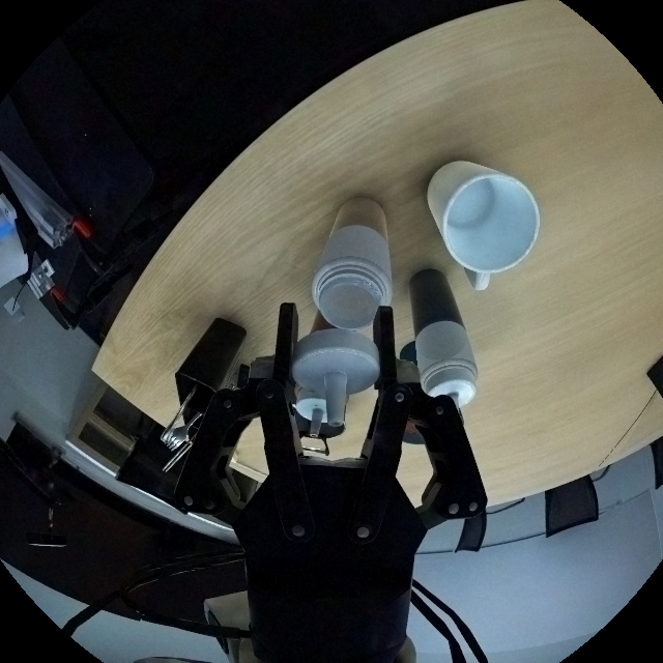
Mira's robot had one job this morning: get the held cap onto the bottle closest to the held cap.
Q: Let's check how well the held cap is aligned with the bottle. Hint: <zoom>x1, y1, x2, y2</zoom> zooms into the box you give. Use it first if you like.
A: <zoom>230, 240, 450, 460</zoom>
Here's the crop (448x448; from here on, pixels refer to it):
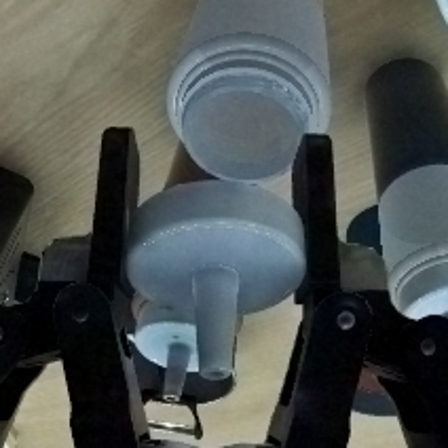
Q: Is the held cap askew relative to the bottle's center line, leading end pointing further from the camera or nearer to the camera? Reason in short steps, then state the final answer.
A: If it were straight, the held cap would be seen about 48° from end-on
It's seen about 54° from end-on
Its rear end leans 54 - 48 = 6° further from the camera, so its leading end points nearer to the camera
Answer: Nearer
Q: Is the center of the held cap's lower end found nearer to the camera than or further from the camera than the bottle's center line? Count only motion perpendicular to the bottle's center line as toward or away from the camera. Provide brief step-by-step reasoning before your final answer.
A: Leading end at (215, 237), bottle at (243, 138)
Gap along the axis ≈ 35.1 mm
Pushed straight on, it lands at (231, 143)
Its miss has a component of 7.3 px further from the camera
Scale that way ≈ 2.9 px/mm
Offset = 7.3 / 2.9 = 2.5 mm
Answer: Further
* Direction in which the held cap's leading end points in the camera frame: [0.01, -0.75, 0.66]
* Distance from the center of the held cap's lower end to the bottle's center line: 3.9 mm
